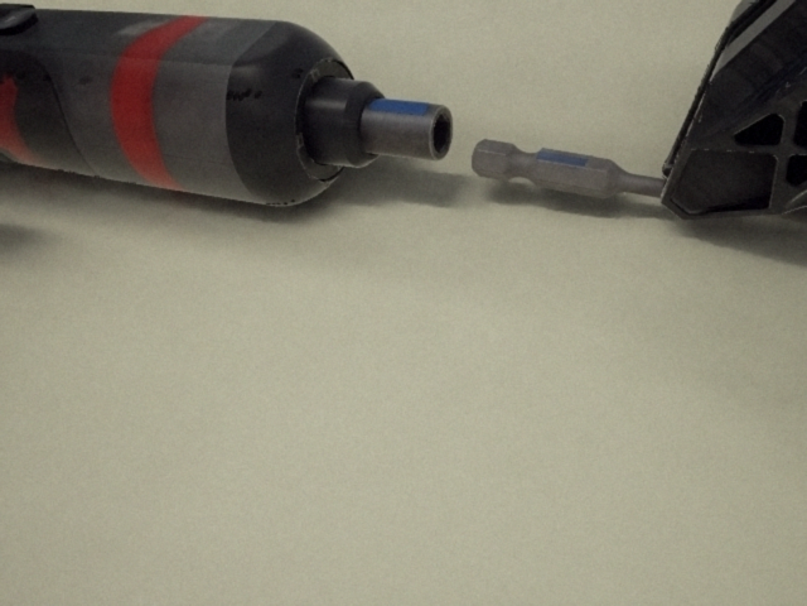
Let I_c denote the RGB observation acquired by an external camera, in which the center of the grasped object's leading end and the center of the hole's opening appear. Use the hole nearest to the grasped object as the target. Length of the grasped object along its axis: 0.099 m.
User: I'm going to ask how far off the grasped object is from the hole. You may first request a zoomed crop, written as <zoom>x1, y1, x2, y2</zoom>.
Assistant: <zoom>390, 50, 690, 350</zoom>
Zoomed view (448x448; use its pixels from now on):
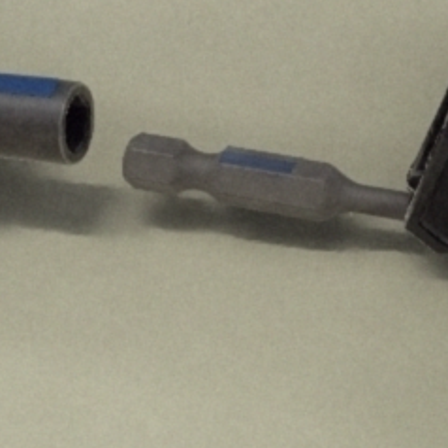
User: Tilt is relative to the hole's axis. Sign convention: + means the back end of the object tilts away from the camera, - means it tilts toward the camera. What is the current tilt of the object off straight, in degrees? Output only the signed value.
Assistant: +4
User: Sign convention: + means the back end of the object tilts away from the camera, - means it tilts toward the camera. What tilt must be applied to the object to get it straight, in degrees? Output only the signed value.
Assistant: -4
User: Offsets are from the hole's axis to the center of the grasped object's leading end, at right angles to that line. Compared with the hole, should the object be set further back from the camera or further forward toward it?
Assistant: Further forward
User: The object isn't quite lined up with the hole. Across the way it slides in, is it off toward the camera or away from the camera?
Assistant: away
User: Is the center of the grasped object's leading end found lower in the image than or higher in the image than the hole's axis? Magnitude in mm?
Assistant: lower, 3.6 mm
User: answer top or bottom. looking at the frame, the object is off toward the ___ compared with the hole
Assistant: bottom
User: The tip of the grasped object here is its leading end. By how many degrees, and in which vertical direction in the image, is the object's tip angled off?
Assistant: 3° up
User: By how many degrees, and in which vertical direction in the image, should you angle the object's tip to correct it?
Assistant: 3° down
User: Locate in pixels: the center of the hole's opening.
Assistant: [78, 124]
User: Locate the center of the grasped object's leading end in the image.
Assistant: [129, 159]
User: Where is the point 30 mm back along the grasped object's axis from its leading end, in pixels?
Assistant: [364, 199]
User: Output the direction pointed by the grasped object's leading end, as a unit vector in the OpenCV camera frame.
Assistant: [-0.91, -0.22, 0.36]
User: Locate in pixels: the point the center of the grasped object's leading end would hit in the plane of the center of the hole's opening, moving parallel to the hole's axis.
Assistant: [96, 155]
